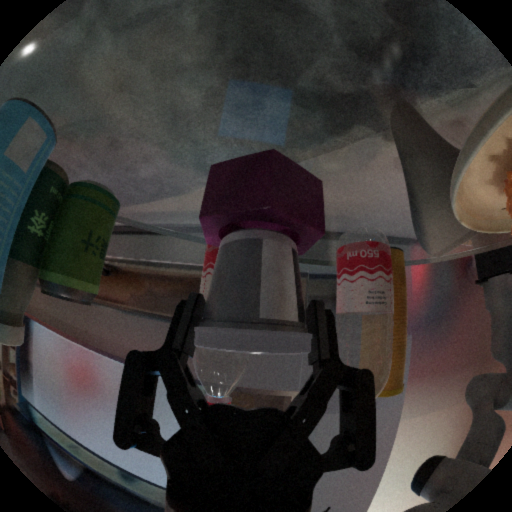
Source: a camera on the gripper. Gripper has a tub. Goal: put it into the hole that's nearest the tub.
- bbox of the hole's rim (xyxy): [218, 220, 300, 252]
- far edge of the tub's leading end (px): [257, 260]
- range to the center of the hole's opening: 16.3 cm
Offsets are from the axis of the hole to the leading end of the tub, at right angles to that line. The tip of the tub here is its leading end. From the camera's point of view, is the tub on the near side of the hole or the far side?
The near side.
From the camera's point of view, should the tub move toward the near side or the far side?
Toward the far side.
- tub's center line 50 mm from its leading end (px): [254, 320]
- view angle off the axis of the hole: 68°
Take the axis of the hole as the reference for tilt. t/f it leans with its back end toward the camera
true
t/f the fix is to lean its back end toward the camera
false
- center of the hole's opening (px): [259, 239]
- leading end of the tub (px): [258, 246]
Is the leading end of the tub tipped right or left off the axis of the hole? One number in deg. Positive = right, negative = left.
-1
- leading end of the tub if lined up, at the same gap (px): [258, 251]
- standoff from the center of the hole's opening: 10 mm
